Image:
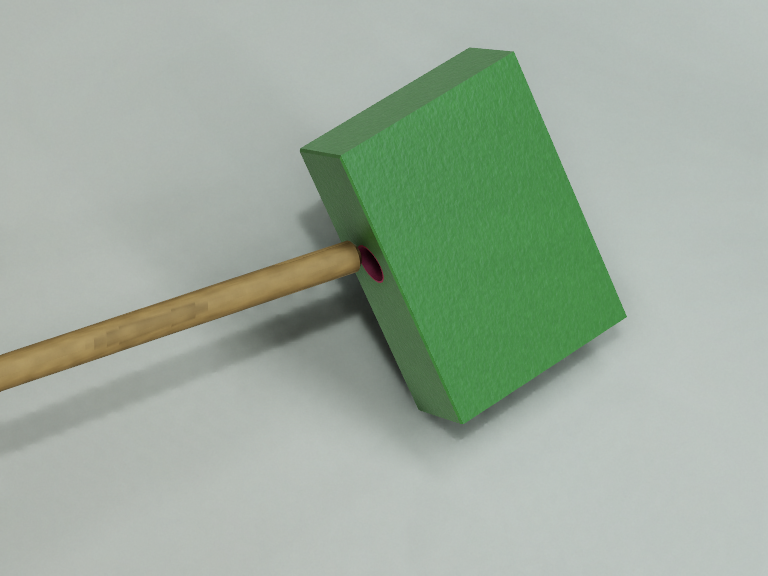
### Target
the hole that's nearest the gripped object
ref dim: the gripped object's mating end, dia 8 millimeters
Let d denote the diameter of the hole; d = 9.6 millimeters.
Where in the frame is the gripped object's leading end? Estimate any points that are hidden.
(355, 254)

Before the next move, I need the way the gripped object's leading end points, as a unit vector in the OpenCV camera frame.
[0.86, -0.29, 0.43]

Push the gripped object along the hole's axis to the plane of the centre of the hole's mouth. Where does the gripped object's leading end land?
(360, 251)

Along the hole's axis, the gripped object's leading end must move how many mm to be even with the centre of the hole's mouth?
1.5 mm

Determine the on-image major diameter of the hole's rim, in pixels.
40

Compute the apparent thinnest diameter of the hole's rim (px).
14

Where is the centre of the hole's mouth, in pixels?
(370, 264)

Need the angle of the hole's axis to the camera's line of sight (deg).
69

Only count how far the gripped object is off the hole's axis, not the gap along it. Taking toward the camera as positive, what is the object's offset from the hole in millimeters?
-1.2 mm

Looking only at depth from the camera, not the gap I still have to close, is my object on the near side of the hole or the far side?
It's on the far side.

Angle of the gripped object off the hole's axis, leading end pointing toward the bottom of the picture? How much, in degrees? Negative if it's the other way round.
12

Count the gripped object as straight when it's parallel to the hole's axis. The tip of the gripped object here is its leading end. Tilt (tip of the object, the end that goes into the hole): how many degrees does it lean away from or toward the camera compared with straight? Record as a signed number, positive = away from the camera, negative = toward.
5°

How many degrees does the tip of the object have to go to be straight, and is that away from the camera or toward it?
5°, toward the camera

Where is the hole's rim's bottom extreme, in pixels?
(381, 280)

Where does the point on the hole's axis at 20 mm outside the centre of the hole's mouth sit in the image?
(303, 305)

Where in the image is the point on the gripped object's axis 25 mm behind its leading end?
(265, 285)

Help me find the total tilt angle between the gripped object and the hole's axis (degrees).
13
